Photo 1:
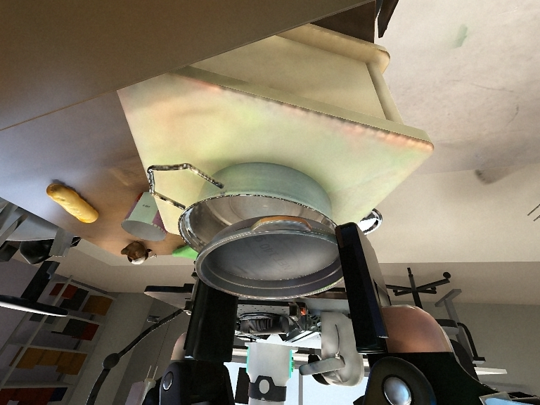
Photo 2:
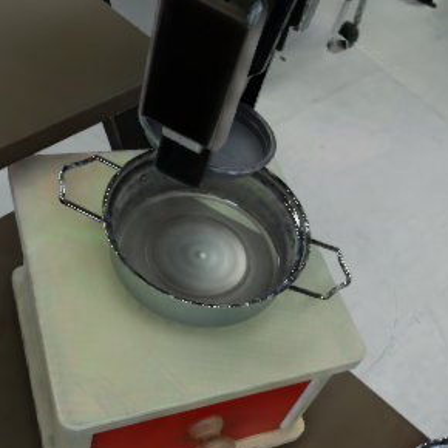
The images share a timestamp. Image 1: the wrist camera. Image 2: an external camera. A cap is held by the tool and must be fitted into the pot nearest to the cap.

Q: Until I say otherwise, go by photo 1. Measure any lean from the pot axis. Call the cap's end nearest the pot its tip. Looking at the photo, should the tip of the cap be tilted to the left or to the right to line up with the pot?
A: To the right.
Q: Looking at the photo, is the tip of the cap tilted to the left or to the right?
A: To the left.
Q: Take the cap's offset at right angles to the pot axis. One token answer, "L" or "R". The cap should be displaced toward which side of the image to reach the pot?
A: L
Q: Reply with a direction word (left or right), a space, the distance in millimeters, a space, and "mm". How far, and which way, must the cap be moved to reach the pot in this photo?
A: left 8 mm
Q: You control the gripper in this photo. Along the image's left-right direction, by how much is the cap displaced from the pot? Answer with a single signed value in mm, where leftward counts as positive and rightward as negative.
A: -8 mm
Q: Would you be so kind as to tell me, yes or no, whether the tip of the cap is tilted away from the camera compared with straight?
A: Yes
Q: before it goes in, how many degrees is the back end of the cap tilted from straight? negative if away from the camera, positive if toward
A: +5°
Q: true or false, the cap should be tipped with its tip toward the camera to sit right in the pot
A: true
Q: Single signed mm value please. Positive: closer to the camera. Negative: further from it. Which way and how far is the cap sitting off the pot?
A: 32
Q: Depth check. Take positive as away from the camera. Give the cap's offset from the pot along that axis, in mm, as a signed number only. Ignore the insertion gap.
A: -32
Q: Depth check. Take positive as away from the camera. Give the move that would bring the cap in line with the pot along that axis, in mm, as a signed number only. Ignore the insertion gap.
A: +32
